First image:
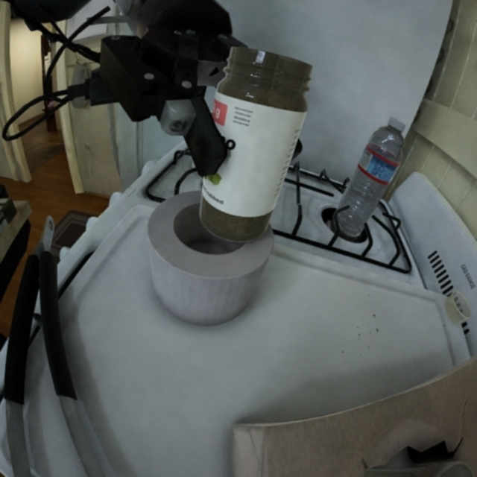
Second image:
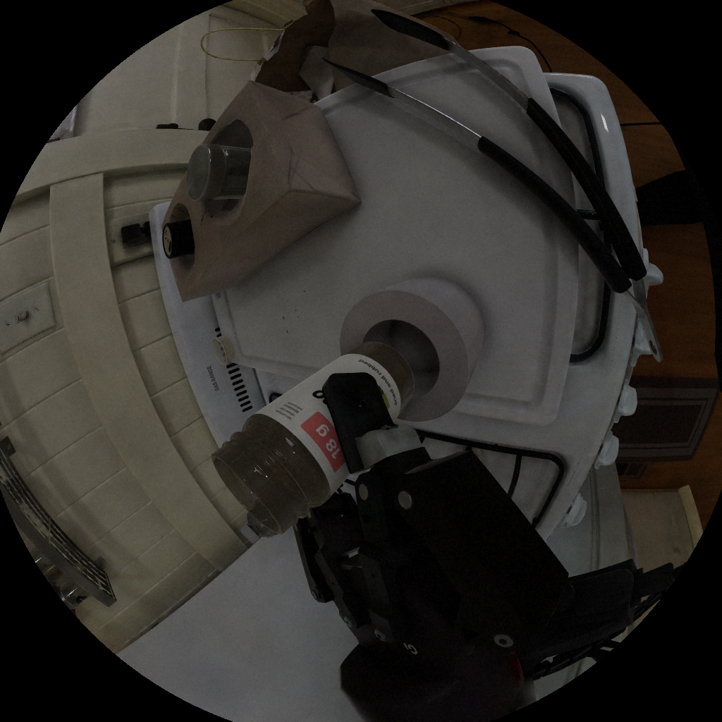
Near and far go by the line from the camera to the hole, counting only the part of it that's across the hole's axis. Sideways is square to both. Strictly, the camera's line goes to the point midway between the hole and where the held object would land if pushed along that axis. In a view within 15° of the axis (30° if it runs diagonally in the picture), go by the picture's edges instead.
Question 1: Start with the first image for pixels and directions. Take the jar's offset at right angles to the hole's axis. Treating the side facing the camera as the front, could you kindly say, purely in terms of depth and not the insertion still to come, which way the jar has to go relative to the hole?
Toward the front
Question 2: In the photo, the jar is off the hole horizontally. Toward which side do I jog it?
The left side
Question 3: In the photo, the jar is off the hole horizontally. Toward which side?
The right side
